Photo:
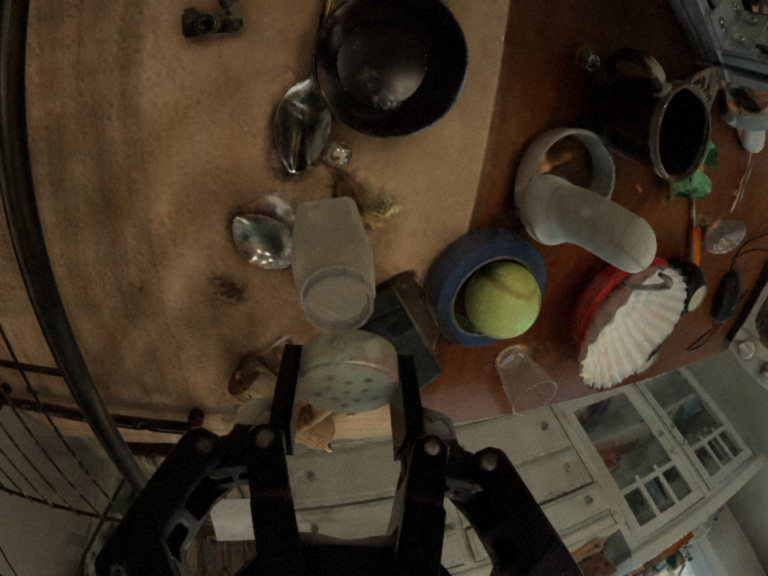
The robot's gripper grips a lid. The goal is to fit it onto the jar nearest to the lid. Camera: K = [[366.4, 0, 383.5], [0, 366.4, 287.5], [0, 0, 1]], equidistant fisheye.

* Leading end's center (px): (347, 358)
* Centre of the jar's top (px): (338, 307)
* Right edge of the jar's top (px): (374, 301)
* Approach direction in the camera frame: [-0.19, -0.54, 0.82]
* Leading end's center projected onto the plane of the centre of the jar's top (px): (339, 307)
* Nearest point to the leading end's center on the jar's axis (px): (347, 358)
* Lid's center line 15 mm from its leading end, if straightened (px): (351, 385)
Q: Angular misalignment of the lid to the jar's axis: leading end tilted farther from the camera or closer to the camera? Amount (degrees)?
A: Closer, 9°
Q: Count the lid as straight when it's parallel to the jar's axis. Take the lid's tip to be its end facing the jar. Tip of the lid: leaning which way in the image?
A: Right
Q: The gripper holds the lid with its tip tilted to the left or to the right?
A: The tip is tilted to the right.
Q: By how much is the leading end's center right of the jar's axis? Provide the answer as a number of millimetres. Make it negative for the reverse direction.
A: 0
